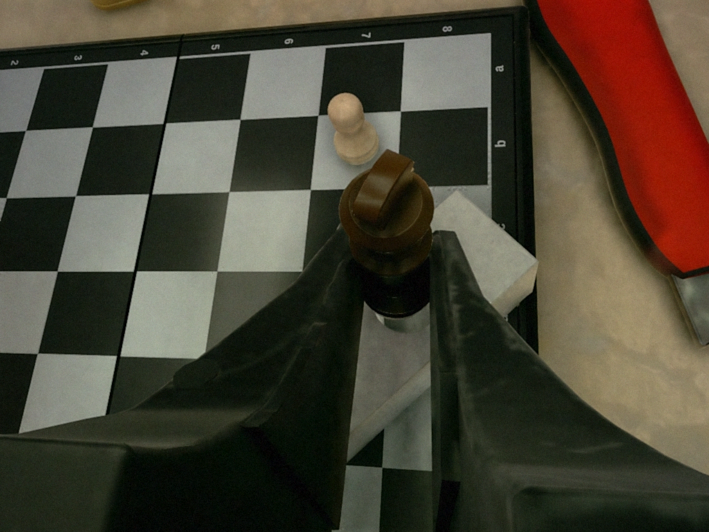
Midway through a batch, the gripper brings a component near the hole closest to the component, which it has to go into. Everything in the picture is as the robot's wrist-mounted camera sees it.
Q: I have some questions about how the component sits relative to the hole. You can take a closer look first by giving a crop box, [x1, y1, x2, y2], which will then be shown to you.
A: [270, 100, 600, 430]
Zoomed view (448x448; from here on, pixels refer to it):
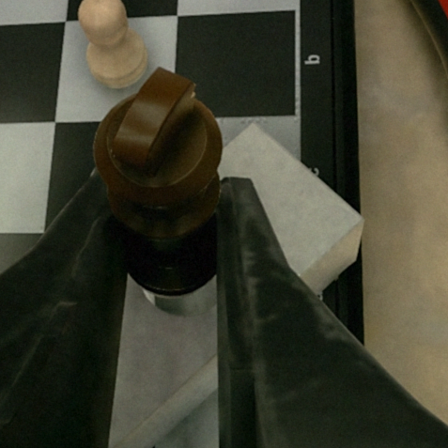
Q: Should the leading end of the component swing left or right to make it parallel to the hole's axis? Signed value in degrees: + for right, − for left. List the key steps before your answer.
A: Leading end at (172, 253)
50 mm back along its center line: (154, 124)
If it were straight, that would be at (121, 128)
The difference has a component of 32.0 px right
At about 8.04 px/mm, that's 32.0 / 8.04 = 4.0 mm
Its back end leans asin(4.0 / 50) = 5° that way, so its leading end points left
Answer: 5
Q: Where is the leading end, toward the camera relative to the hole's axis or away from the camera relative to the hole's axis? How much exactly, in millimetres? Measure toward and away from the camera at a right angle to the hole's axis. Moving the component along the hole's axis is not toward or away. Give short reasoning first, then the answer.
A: Leading end at (172, 253), hole at (185, 270)
Gap along the axis ≈ 26.9 mm
Pushed straight in, it lands at (189, 293)
Its miss has a component of 23.4 px toward the camera
Scale that way ≈ 4.59 px/mm
Offset = 23.4 / 4.59 = 5.1 mm
Answer: toward, 5.1 mm
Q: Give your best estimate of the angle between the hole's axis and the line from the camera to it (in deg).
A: 18°
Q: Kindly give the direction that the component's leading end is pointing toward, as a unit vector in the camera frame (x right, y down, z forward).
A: [0.11, 0.35, 0.93]
